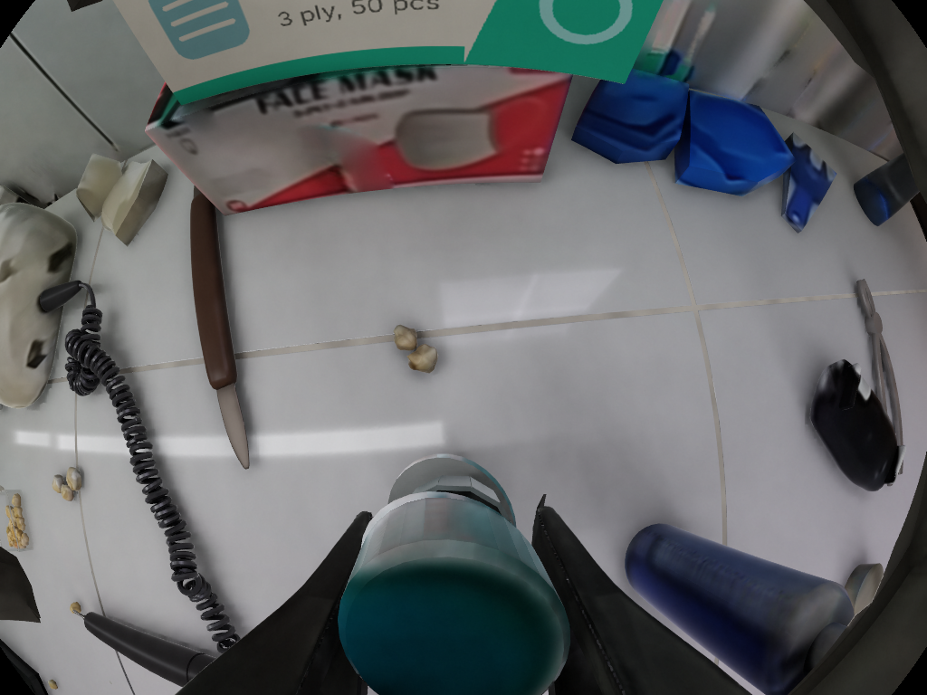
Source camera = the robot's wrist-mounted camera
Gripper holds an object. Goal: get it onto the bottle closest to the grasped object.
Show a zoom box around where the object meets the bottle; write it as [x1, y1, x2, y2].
[330, 375, 650, 695]
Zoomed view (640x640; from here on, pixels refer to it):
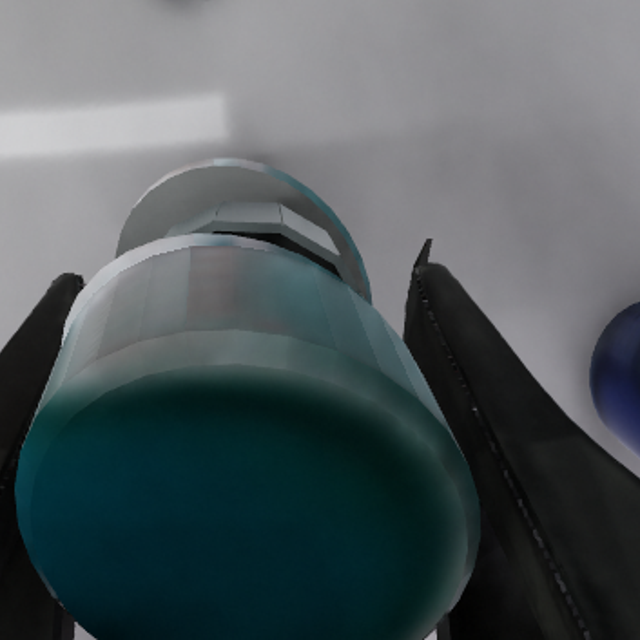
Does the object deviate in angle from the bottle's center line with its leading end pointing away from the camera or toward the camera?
Toward
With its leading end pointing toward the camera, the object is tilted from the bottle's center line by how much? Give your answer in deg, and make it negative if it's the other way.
10
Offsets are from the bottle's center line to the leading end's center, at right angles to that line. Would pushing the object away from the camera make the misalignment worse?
Yes
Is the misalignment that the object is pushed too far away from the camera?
Yes
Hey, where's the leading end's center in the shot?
[238, 419]
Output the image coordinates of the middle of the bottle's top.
[244, 343]
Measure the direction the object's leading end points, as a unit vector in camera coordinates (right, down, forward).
[0.01, 0.05, 1.00]
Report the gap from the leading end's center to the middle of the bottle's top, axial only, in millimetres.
12.8 mm
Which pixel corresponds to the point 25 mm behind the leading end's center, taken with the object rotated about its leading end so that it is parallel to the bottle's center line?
[229, 542]
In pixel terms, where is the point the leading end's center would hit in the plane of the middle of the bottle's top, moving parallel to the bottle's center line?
[241, 379]
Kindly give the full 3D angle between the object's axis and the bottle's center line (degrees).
10°
